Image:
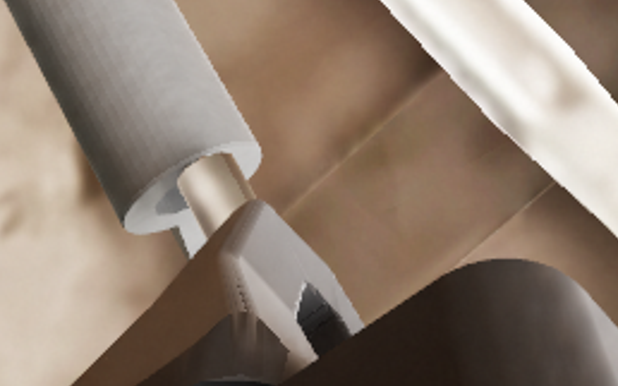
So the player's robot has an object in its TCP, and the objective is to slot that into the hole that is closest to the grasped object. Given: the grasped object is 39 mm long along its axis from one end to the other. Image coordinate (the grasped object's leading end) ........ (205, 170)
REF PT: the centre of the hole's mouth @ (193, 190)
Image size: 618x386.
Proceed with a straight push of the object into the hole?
No. Tilt the object's tail end 3.9° away from the viewer, pivoting on its leading end. Move the object 2.5 mm to the left and 12.6 mm away from the viewer. Then slide it straight in.
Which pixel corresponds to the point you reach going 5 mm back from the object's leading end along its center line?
(223, 203)
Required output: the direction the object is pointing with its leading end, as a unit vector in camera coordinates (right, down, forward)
[-0.45, -0.76, 0.46]
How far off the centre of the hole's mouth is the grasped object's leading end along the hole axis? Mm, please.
2.8 mm
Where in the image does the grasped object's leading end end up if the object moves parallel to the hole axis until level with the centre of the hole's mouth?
(194, 152)
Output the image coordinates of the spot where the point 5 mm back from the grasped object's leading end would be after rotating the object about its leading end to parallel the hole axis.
(224, 204)
